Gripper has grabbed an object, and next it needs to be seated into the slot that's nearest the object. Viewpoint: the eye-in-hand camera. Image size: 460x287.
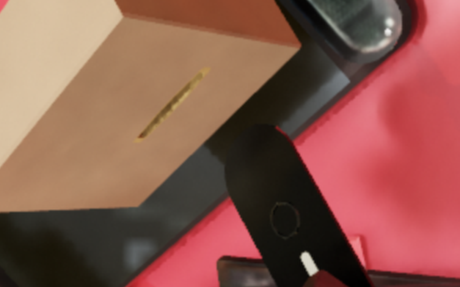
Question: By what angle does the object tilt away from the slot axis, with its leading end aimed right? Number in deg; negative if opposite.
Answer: 0
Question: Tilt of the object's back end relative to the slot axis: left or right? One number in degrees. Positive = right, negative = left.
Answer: 0
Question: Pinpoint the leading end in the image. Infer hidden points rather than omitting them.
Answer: (240, 135)
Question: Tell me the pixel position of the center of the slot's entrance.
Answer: (171, 106)
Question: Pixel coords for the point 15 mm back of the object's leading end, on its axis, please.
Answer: (279, 206)
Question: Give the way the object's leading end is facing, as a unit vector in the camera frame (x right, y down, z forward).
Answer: [-0.43, -0.85, 0.32]
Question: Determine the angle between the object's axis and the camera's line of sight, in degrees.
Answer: 68°
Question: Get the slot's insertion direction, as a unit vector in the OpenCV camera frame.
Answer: [-0.42, -0.84, 0.34]
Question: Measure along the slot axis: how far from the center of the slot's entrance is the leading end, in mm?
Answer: 11 mm
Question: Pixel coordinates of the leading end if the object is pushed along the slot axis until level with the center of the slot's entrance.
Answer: (213, 85)
